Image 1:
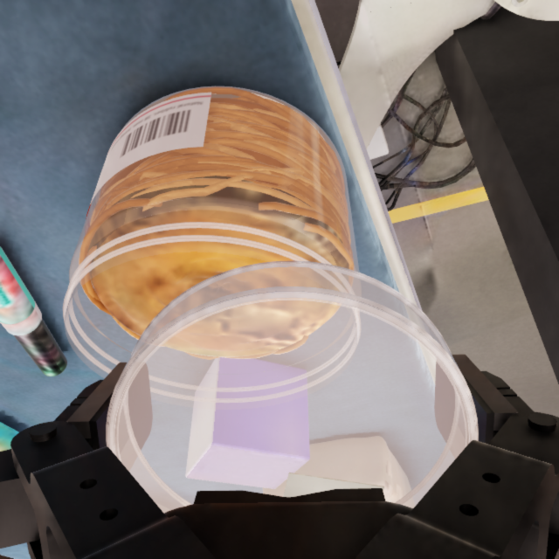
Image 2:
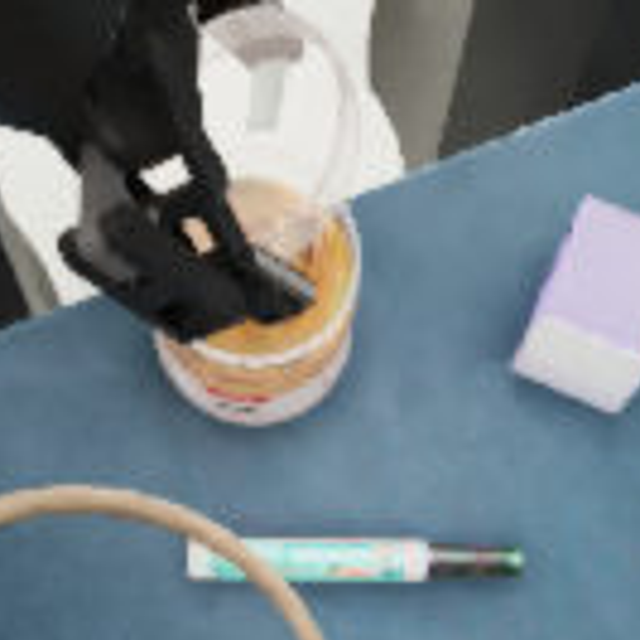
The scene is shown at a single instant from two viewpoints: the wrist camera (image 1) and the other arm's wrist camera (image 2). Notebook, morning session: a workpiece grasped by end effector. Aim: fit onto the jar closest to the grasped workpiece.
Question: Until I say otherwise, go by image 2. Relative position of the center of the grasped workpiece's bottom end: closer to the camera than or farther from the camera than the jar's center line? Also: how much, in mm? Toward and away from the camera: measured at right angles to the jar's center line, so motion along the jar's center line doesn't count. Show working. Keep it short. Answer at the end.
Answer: Image 2: leading end at [252, 158], jar at [252, 251]
Image 1: leading end at [290, 415], jar at [214, 338]
Let g be the gap along the axis, d the offset away from image 2's camera, and s the offset to the right in image 2
s ≈ 0.6 mm
In image 2 it looks 28.6 mm out along the axis: 0.47 g + 0.88 d = 28.6
In image 1 it looks 17.3 mm out along the axis: 0.85 g - 0.09 d + 0.53 s = 17.3
Solving: g = 22.2 mm, d = 20.7 mm
Final answer: farther, 20.7 mm

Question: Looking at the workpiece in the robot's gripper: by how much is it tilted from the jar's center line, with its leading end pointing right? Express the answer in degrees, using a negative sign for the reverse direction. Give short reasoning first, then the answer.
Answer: Leading end at [252, 158]
10 mm back along its center line: [238, 142]
If it were straight, that would be at [252, 140]
The difference has a component of 13.4 px left
At about 2.93 px/mm, that's 13.4 / 2.93 = 4.6 mm
Its back end leans asin(4.6 / 10) = 27° that way, so its leading end points right
Final answer: 27
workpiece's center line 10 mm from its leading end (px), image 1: [290, 443]
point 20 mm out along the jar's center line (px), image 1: [208, 406]
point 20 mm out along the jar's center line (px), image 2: [251, 221]
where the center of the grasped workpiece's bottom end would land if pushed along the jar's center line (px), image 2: [252, 195]
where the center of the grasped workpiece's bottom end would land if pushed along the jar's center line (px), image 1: [289, 339]
